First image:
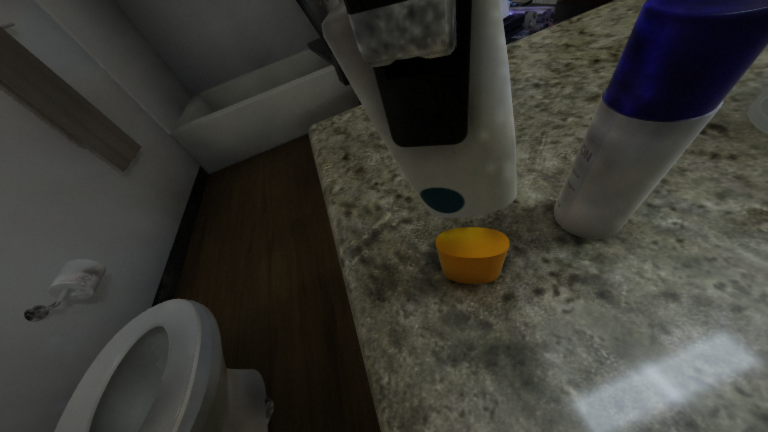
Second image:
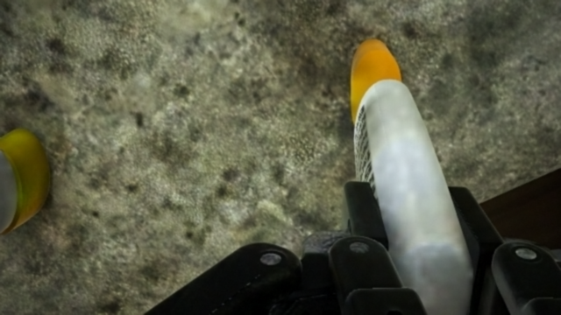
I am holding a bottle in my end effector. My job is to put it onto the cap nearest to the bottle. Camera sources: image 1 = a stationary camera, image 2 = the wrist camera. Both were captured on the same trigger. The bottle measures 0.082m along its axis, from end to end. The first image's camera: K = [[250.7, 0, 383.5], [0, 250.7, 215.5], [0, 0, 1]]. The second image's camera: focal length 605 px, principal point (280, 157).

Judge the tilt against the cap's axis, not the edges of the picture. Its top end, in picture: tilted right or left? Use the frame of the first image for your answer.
left

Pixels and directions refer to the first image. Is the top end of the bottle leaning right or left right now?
Left

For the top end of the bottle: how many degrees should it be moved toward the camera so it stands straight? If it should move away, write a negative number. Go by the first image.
-3.6°

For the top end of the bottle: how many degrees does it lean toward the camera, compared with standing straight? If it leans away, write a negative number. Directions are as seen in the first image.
+3.6°

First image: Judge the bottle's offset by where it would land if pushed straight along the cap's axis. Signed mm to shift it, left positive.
-1.6 mm

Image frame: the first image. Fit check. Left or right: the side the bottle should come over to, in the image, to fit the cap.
Right

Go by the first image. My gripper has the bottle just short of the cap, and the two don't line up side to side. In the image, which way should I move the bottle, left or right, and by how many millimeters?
Right, 1.6 mm
